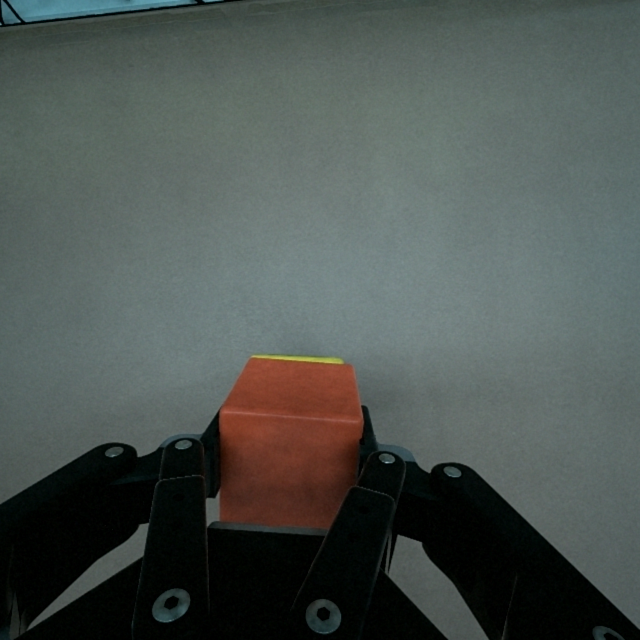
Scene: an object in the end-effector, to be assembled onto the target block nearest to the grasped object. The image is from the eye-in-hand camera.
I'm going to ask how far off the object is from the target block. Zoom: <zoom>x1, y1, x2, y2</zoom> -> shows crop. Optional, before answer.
<zoom>190, 290, 410, 510</zoom>
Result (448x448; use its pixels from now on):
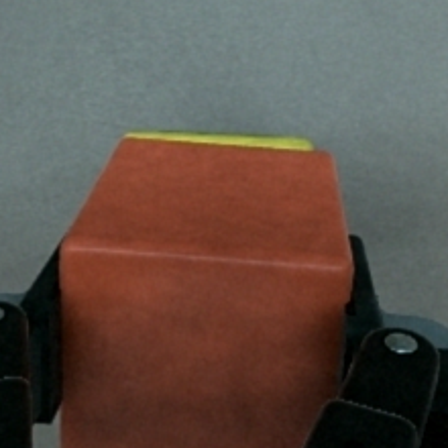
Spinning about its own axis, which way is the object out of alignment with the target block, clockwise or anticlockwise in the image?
It's out clockwise.
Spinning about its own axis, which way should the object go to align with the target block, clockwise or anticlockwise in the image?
It should go anticlockwise.
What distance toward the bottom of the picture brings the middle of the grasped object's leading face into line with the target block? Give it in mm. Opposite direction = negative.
0
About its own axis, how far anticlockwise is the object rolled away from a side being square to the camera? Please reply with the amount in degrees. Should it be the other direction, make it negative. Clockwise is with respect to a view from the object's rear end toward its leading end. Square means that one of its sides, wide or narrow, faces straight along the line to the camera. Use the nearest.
4.7
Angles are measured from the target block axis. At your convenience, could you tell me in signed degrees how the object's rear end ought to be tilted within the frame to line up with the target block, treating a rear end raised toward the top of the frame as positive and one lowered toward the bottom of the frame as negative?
+19.9°
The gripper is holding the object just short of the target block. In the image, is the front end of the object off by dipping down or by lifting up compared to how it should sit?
up
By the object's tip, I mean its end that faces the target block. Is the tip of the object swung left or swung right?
It's swung right.
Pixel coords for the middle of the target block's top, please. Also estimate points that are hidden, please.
(213,230)
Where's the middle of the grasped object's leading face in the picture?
(221,239)
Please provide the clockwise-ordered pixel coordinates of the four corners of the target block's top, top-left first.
(122,133), (312,140), (306,328), (111,321)
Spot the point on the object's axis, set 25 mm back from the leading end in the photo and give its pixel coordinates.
(212,297)
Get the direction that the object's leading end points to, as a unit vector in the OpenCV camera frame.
[0.02, -0.25, 0.97]
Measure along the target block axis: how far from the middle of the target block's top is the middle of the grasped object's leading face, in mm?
Unclear when looking along the axis: about 2 to 23 mm. A look from the side would settle it.
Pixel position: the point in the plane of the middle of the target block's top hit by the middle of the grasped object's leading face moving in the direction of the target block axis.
(223,231)
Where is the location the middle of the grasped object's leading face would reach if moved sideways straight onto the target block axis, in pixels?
(210,237)
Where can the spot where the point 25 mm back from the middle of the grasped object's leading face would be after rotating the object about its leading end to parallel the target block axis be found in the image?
(216,257)
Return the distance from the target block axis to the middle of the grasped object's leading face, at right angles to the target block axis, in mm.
3
